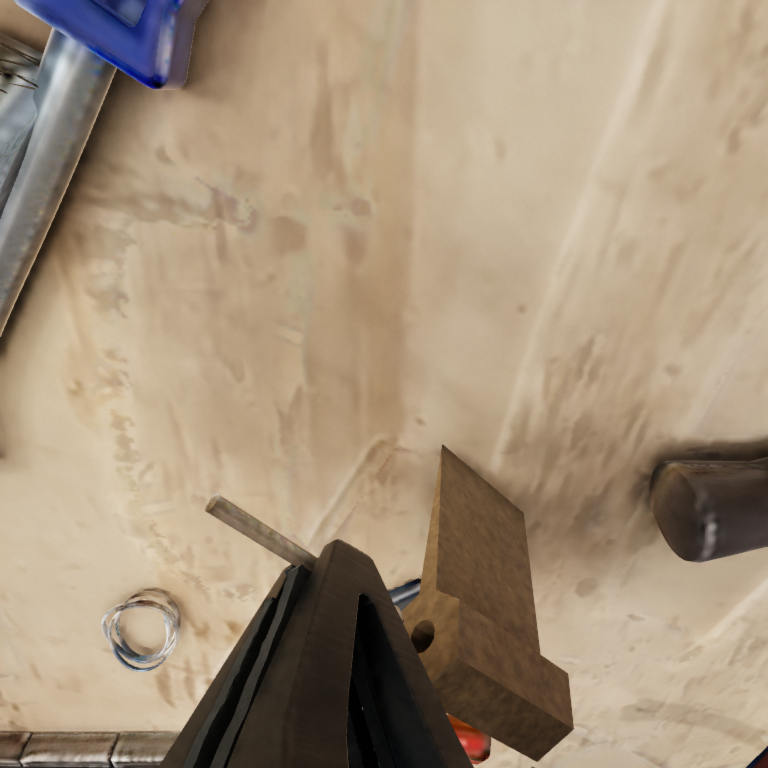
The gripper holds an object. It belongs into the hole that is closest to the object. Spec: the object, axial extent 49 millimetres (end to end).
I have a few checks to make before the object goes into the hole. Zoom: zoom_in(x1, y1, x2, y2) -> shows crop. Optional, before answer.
zoom_in(380, 570, 550, 740)
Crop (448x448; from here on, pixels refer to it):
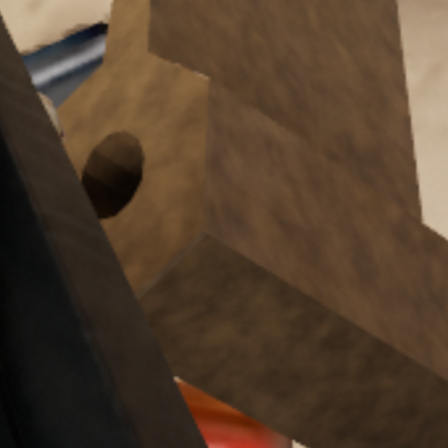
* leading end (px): [59, 138]
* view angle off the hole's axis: 49°

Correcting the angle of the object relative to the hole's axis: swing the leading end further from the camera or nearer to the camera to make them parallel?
nearer
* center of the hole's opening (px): [111, 174]
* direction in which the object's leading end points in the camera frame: [0.64, 0.61, 0.47]
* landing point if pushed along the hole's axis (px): [178, 211]
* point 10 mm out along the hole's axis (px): [31, 125]

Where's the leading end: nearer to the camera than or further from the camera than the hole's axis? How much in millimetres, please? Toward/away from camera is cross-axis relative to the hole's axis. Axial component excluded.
9 mm nearer

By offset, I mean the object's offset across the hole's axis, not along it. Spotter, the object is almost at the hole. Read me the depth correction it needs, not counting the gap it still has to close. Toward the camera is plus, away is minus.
-9 mm
